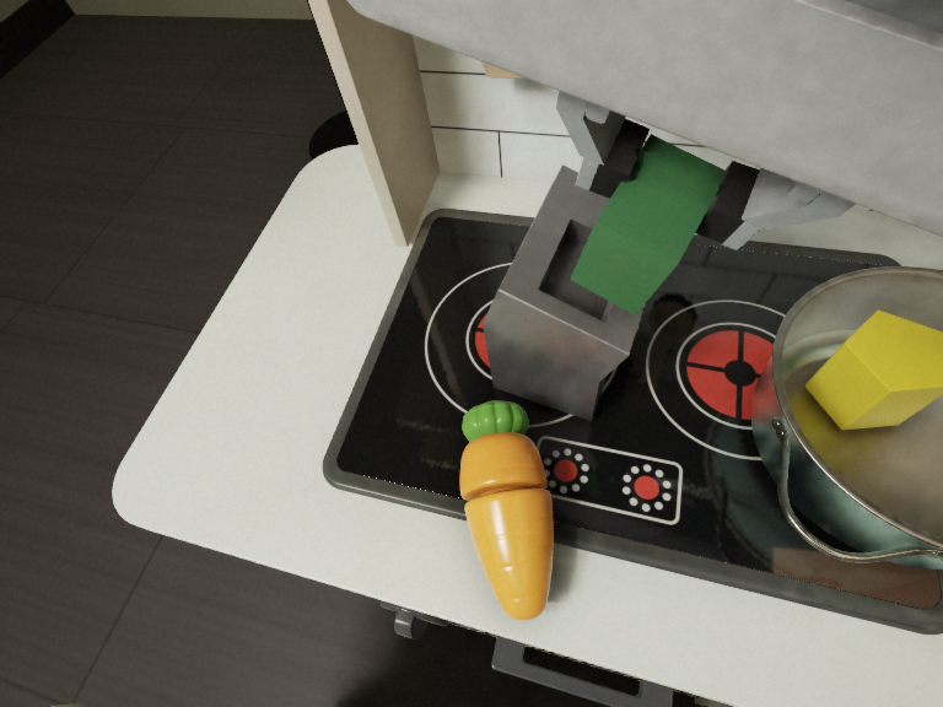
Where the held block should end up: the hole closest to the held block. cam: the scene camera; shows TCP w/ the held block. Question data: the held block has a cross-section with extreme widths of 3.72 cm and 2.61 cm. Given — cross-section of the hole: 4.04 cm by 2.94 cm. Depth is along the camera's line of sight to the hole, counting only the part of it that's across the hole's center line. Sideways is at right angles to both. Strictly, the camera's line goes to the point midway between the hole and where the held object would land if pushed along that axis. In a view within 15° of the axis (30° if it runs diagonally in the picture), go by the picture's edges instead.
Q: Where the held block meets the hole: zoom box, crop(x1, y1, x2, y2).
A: crop(430, 80, 760, 410)
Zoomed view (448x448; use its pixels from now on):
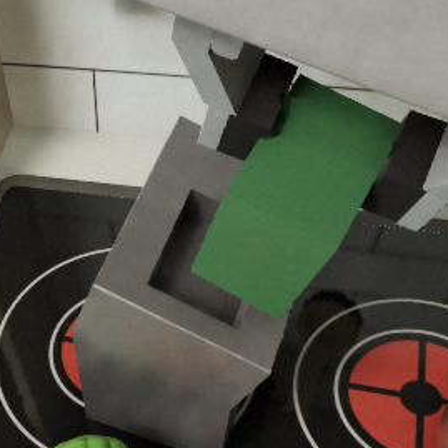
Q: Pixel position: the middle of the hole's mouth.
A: (214, 256)
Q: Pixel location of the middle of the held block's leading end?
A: (265, 241)
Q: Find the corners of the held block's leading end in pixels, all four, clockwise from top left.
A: (252, 169), (338, 213), (278, 319), (189, 270)
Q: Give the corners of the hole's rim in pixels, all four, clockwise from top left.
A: (191, 188), (276, 230), (239, 330), (146, 284)
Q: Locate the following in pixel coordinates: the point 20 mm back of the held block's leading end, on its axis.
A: (290, 201)
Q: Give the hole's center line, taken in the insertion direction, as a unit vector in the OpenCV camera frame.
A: [-0.19, 0.41, 0.89]
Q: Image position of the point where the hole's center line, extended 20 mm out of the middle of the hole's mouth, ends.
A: (242, 215)
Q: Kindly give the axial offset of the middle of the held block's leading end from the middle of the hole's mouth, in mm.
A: 20.3
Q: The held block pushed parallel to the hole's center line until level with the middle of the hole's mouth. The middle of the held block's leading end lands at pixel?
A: (234, 281)
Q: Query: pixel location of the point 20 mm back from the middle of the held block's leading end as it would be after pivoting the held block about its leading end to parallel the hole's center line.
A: (302, 194)
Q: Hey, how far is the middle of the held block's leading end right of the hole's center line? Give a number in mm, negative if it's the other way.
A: 9.2
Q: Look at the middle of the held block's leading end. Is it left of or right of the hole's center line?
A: right
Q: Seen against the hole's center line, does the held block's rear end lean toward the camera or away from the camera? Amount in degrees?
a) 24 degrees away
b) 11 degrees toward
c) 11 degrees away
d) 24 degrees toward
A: b
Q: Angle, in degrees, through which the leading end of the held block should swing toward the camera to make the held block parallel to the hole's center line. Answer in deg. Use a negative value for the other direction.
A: 11
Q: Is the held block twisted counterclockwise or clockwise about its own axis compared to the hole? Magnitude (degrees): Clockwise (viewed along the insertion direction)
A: 7 degrees clockwise
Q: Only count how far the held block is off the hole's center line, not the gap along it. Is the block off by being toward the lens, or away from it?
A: Toward the lens, 3.6 mm.
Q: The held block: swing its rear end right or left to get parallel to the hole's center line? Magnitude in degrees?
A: 4 degrees right
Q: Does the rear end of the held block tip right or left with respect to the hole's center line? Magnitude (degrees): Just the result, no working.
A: 4 degrees left
